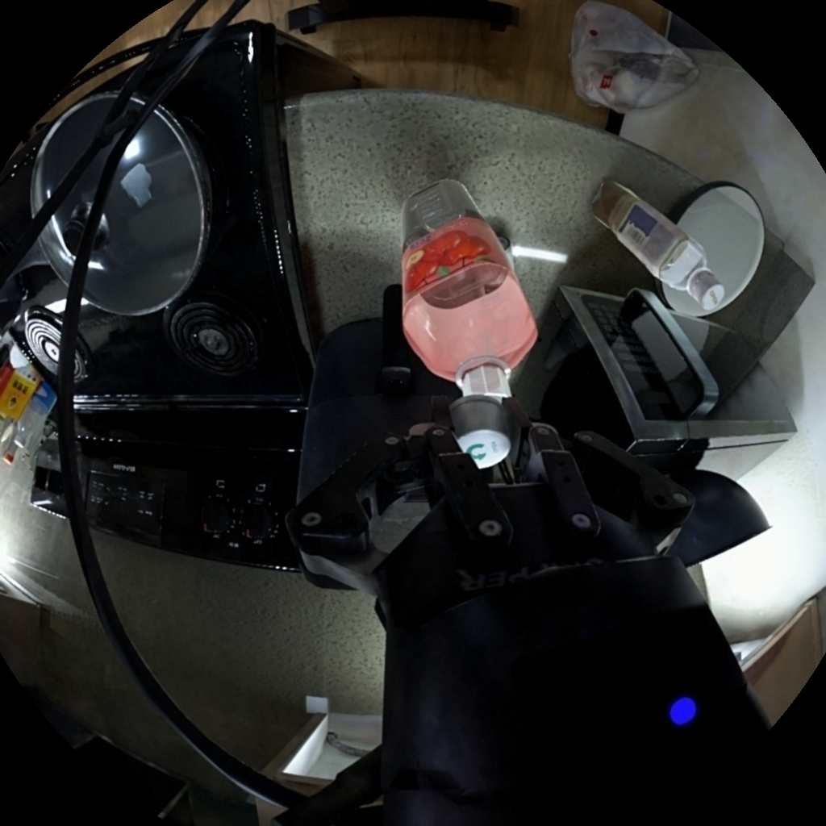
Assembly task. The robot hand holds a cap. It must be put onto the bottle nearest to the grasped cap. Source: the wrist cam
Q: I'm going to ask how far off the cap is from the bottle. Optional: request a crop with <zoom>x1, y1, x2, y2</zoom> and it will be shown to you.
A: <zoom>400, 370, 520, 490</zoom>
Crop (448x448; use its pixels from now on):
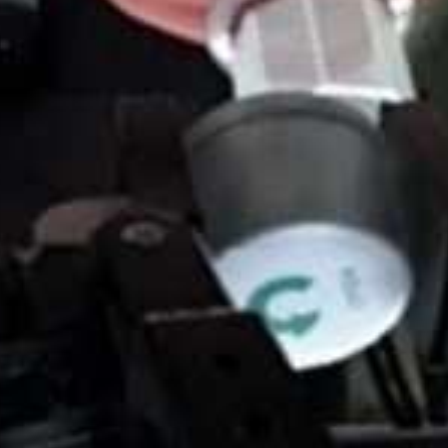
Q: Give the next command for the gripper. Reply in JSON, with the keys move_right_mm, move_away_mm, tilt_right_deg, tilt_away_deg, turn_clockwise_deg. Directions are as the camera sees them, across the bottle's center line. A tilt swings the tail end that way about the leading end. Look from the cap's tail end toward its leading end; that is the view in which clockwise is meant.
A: {"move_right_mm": 8.6, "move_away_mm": 3.6, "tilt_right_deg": -1, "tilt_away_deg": 9, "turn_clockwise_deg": 0}
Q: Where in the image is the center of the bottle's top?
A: (333, 141)
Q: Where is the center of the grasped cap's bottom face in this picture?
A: (277, 172)
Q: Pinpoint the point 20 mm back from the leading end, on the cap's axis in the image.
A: (297, 283)
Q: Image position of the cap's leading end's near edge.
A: (259, 90)
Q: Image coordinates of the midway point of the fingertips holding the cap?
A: (270, 161)
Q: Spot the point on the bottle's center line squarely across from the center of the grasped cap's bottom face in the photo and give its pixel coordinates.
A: (339, 175)
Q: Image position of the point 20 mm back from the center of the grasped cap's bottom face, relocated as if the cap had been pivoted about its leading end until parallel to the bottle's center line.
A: (296, 298)
